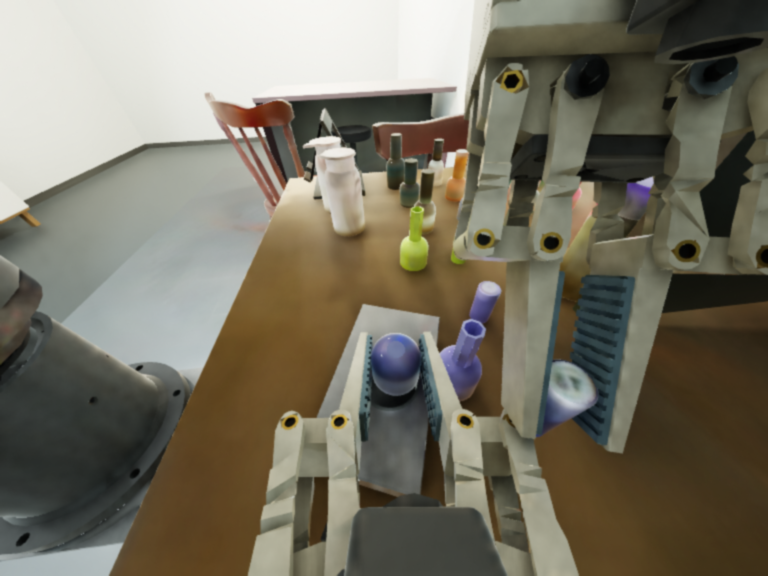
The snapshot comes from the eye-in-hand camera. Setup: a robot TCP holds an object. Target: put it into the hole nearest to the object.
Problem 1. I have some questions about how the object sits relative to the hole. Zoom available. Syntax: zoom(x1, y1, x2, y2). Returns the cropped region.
zoom(350, 310, 470, 430)
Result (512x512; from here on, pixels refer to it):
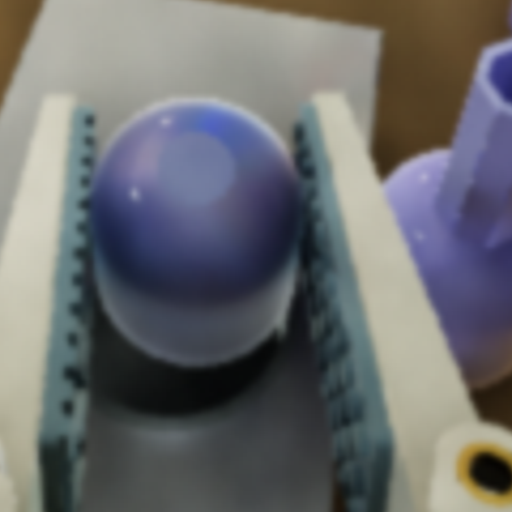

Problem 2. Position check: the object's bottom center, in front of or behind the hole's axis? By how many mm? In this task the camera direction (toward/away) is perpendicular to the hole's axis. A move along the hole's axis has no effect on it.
behind, 4 mm

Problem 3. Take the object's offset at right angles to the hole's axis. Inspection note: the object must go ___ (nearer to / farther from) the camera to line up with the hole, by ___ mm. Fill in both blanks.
Nearer to, 4 mm

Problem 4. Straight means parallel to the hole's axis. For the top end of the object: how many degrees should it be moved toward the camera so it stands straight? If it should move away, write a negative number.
-4.0°

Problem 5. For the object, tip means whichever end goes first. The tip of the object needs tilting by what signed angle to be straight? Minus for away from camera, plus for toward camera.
+4.0°

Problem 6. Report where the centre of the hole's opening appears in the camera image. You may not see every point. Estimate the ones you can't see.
(169, 292)

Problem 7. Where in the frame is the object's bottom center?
(194, 267)

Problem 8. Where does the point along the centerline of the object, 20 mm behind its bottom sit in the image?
(195, 209)

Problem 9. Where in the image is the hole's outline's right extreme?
(287, 293)

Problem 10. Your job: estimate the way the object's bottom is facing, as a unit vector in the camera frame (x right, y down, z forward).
[0.03, 0.66, 0.75]

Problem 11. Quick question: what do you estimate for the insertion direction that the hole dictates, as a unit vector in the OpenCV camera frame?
[0.03, 0.71, 0.71]

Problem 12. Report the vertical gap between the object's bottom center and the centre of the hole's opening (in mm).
1 mm

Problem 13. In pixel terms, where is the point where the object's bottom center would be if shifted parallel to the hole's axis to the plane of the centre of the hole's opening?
(194, 270)

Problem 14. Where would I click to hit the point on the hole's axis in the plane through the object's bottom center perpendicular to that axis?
(169, 289)
